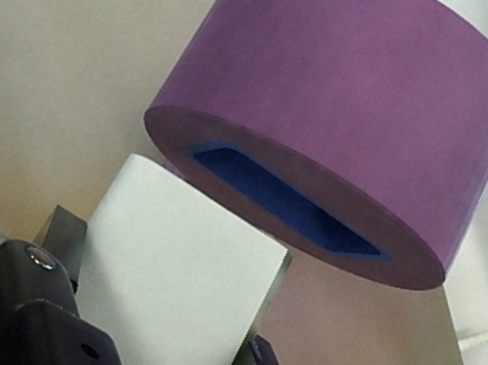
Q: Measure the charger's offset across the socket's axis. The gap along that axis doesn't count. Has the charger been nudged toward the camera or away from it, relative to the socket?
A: Toward it
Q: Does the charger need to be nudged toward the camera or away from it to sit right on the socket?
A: Away from it
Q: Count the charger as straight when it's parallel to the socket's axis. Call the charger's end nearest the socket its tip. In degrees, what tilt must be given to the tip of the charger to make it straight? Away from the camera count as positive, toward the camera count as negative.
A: -3°
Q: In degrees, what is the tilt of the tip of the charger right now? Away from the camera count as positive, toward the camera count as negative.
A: +3°
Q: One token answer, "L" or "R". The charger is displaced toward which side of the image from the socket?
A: L
